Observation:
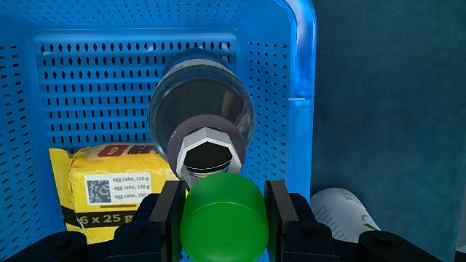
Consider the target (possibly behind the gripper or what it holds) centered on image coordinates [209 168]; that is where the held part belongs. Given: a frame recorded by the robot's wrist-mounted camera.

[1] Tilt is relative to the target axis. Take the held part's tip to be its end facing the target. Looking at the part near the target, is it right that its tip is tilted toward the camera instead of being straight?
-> Yes

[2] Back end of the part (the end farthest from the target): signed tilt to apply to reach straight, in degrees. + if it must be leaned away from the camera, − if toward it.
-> -5.5°

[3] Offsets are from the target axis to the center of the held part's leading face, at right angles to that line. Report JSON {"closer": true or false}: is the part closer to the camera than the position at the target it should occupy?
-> {"closer": false}

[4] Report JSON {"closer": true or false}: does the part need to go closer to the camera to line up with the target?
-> {"closer": true}

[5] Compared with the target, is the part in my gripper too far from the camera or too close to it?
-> It's too far from the camera.

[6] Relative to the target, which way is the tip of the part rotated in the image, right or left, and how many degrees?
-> Right, 6.5 degrees

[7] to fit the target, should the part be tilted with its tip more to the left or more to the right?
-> left

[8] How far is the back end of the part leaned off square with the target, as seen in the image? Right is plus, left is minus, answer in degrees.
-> -6.5°

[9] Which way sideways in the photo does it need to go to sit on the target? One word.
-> left
